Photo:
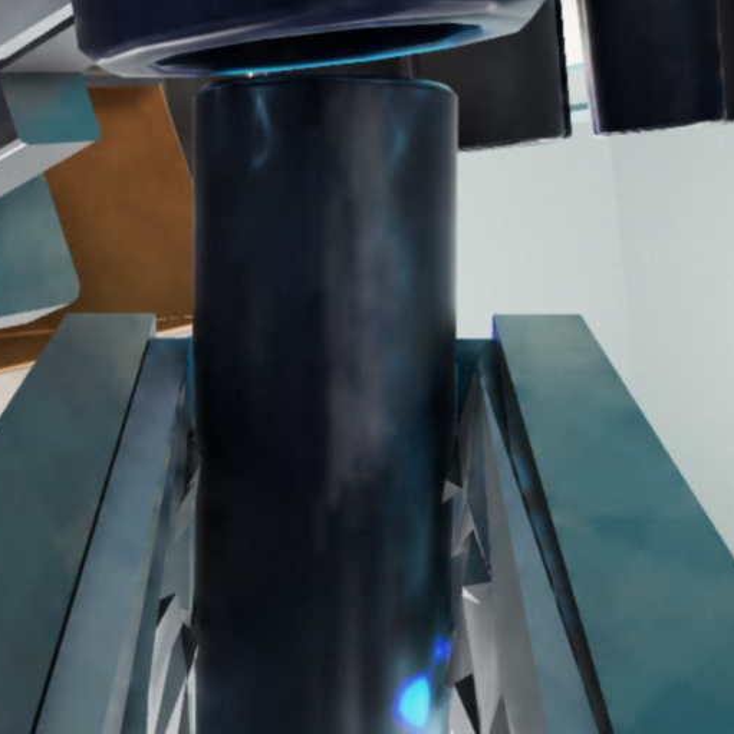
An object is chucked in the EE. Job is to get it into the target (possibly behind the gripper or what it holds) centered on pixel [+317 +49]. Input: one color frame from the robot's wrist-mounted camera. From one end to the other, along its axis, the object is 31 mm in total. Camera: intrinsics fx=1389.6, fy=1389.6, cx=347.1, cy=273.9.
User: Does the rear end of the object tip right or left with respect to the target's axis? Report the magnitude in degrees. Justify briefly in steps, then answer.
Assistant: Leading end at (325, 87)
30 mm back along its center line: (323, 712)
If it were straight, that would be at (394, 698)
The difference has a component of 71.5 px left
At about 20.54 px/mm, that's 71.5 / 20.54 = 3.5 mm
Its rear end leans asin(3.5 / 30) = 7° that way, so its leading end points right
So: 7 deg left
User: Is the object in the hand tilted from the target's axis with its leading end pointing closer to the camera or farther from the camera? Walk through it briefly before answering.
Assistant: If it were straight, the object would be seen about 87° from end-on
It's seen about 84° from end-on
Its rear end leans 87 - 84 = 3° closer to the camera, so its leading end points farther from the camera
So: farther
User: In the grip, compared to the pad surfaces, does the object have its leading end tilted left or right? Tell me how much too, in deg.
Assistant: 0 deg
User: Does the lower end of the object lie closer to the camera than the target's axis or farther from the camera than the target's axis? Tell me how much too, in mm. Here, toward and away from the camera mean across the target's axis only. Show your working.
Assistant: Leading end at (325, 87), target at (317, 49)
Gap along the axis ≈ 1.1 mm
Pushed straight in, it lands at (323, 64)
Its miss has a component of 15.8 px farther from the camera
Scale that way ≈ 1.83 px/mm
Offset = 15.8 / 1.83 = 8.6 mm
So: 8.6 mm farther
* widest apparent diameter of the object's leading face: 265 px
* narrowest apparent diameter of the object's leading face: 28 px
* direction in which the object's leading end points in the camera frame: [0.00, -1.00, -0.03]
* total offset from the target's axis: 8.6 mm
